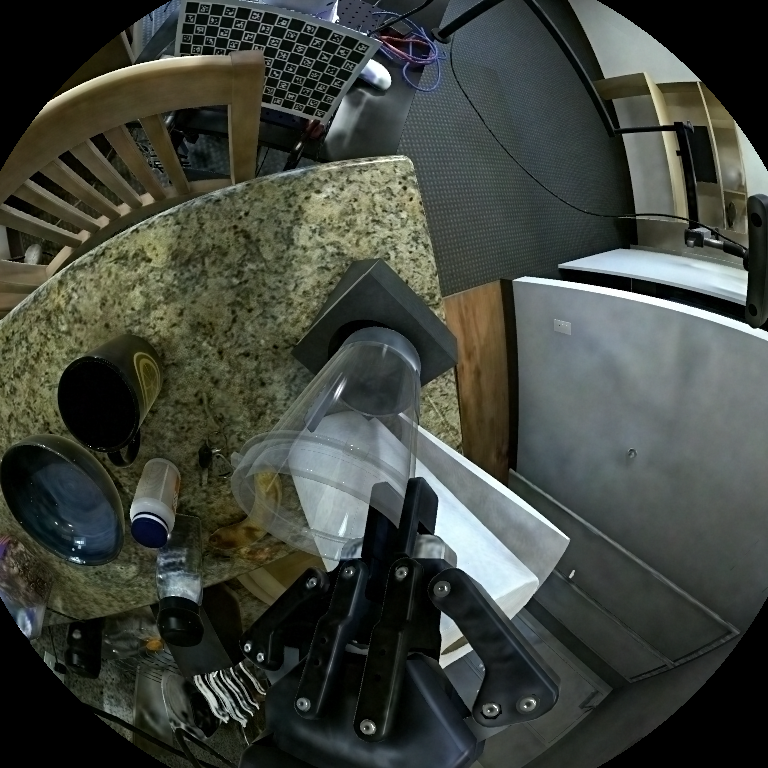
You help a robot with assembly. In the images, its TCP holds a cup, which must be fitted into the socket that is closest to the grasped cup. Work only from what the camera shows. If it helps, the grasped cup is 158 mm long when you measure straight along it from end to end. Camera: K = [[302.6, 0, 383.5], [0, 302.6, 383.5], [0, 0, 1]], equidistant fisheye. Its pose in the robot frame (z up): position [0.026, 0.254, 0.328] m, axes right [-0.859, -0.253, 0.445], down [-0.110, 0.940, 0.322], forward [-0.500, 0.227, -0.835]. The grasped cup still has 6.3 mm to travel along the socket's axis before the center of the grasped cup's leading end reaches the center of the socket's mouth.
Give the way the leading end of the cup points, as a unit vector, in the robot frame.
[-0.50, -0.41, -0.76]
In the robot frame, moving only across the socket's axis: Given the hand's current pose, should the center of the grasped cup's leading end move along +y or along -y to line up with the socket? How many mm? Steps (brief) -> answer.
Move right ≈ -11.2 mm, along [-0.87, 0.11, 0.48]
Move to the far side ≈ 3.8 mm, along [-0.11, 0.90, -0.42]
y: -11.2 × 0.11 + 3.8 × 0.9 = 2.2 mm
Answer: 2.2 mm +y
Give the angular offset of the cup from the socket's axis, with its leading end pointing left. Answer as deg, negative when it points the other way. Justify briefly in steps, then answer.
Leading end at (379,363)
50 mm back along its center line: (366,398)
If it were straight, that would be at (367,398)
The difference has a component of 1.4 px left
At about 1.34 px/mm, that's 1.4 / 1.34 = 1.0 mm
Its tail end leans asin(1.0 / 50) = 1° that way, so its leading end points right
Answer: -1
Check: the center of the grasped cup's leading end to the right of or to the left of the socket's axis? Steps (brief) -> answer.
Leading end at (379,363), socket at (368,358)
Gap along the axis ≈ 6.3 mm
Pushed straight in, it lands at (381,359)
Its miss has a component of 12.5 px right
Scale that way ≈ 1.11 px/mm
Offset = 12.5 / 1.11 = 11.3 mm
Answer: Right
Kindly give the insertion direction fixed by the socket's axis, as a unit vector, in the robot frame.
[-0.48, -0.42, -0.77]
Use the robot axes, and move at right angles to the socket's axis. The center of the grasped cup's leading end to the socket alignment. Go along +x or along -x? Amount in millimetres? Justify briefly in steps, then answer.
Move right ≈ -11.2 mm, along [-0.87, 0.11, 0.48]
Move to the far side ≈ 3.8 mm, along [-0.11, 0.90, -0.42]
x: -11.2 × -0.87 + 3.8 × -0.11 = 9.3 mm
Answer: 9.3 mm +x
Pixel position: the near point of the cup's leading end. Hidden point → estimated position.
(393,329)
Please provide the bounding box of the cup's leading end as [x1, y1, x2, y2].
[341, 326, 420, 395]
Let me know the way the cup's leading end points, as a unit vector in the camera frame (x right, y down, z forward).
[0.19, -0.58, 0.79]
